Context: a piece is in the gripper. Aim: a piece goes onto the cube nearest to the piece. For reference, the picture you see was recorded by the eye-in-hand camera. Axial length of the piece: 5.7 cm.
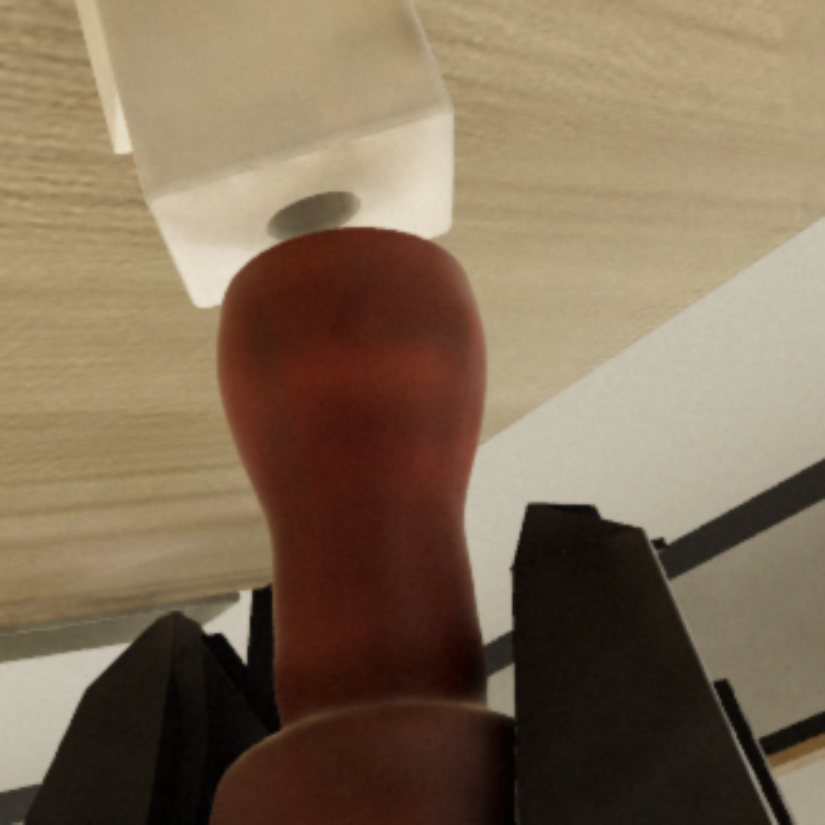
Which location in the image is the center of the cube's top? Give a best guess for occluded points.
(315, 221)
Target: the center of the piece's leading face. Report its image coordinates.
(346, 296)
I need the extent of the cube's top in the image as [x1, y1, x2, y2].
[147, 111, 458, 317]
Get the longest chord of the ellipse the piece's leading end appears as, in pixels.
252 px
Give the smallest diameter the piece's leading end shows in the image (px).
141 px
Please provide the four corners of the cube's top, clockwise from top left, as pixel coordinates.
(147, 206), (458, 111), (455, 233), (190, 317)
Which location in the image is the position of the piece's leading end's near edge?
(328, 223)
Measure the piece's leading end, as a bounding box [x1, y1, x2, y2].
[221, 221, 471, 363]
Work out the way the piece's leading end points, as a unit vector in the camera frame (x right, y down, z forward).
[-0.08, -0.72, 0.69]
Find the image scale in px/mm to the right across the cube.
9.8
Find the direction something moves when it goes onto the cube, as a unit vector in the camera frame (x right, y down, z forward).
[-0.30, -0.80, 0.51]
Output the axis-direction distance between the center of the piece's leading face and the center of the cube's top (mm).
10.9 mm
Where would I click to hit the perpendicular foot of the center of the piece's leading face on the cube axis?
(347, 318)
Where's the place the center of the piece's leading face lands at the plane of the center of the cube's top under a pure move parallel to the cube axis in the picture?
(313, 197)
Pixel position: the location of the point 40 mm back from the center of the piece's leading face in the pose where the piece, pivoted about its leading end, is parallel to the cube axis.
(492, 736)
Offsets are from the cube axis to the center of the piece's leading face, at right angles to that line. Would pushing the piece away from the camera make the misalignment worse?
No
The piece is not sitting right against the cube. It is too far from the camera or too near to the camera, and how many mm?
Too near to the camera, by 5.5 mm.
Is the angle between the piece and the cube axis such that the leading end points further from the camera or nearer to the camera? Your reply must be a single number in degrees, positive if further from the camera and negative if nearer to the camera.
+13
